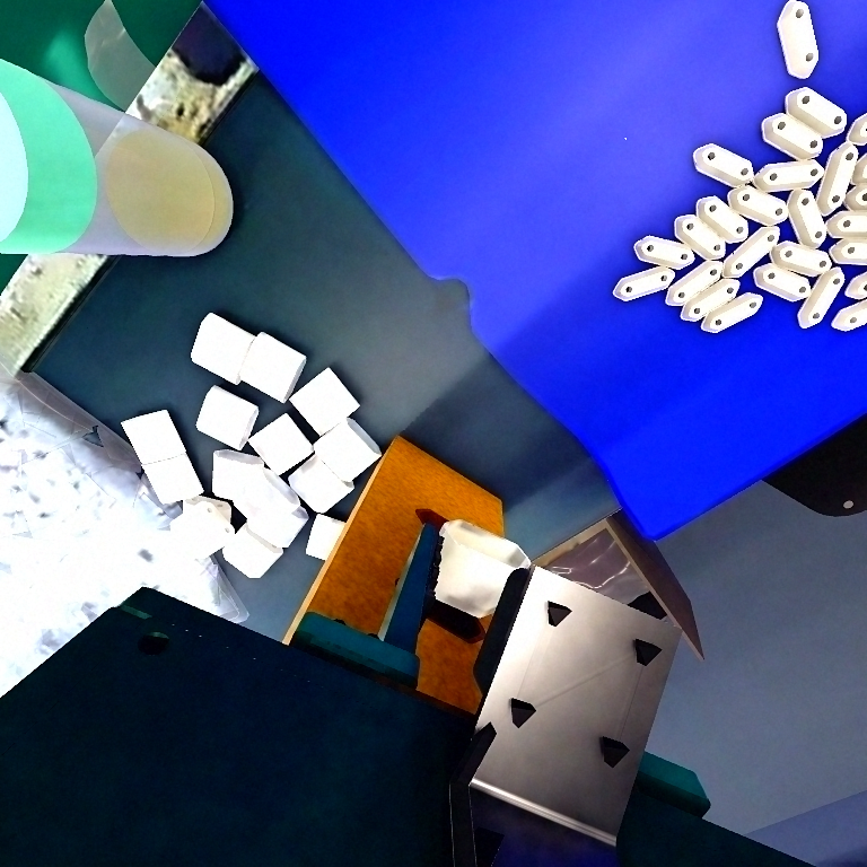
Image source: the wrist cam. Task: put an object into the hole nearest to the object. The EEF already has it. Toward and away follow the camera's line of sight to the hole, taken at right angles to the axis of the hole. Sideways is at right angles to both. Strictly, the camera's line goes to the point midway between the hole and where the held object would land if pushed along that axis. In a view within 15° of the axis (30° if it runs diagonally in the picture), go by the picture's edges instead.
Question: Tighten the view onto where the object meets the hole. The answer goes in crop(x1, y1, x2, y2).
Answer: crop(360, 500, 560, 700)
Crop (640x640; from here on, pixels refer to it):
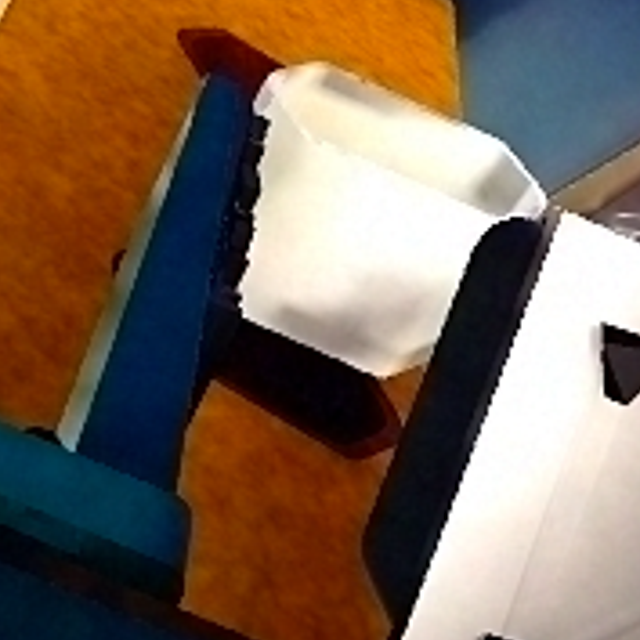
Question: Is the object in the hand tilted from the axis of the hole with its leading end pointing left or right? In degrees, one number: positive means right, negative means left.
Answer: 4
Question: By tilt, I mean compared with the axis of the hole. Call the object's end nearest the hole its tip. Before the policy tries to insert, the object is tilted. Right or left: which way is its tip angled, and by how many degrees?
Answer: Right, 4 degrees
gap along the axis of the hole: 9.7 mm
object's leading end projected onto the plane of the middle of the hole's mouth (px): [260, 349]
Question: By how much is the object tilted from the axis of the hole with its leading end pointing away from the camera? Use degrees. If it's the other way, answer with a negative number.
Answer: 13
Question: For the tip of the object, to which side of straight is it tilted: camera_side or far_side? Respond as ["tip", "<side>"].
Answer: ["tip", "far_side"]
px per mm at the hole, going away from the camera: 4.7
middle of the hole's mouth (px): [260, 347]
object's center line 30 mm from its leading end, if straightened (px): [439, 135]
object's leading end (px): [301, 300]
